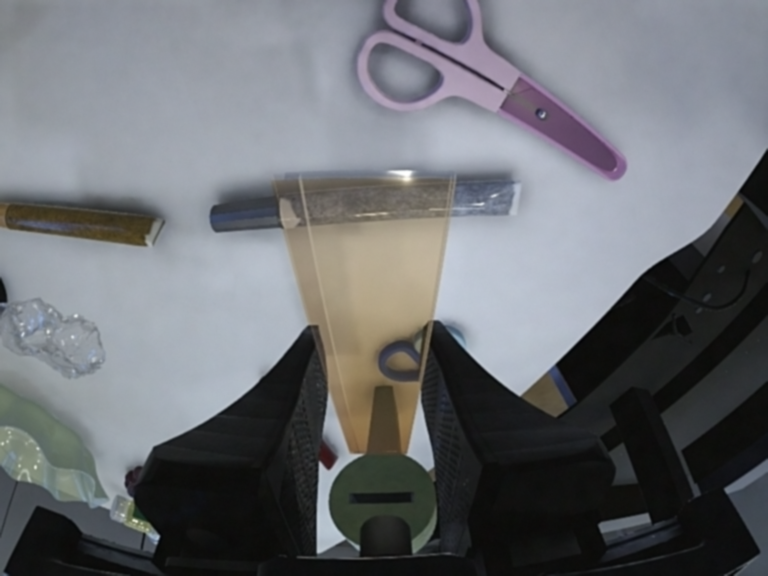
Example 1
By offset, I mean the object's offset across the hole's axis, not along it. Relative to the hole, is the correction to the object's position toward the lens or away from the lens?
Toward the lens

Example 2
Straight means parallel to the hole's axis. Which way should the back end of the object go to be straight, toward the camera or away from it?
Away from the camera, by 12°.

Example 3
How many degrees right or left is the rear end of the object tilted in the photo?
3° right.

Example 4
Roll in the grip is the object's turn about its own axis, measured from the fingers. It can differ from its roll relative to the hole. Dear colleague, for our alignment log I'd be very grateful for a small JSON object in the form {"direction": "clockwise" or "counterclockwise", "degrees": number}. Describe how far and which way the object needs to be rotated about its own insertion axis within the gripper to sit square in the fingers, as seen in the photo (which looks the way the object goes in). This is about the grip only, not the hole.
{"direction": "counterclockwise", "degrees": 2}

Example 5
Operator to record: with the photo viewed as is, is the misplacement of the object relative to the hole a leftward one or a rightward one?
Rightward
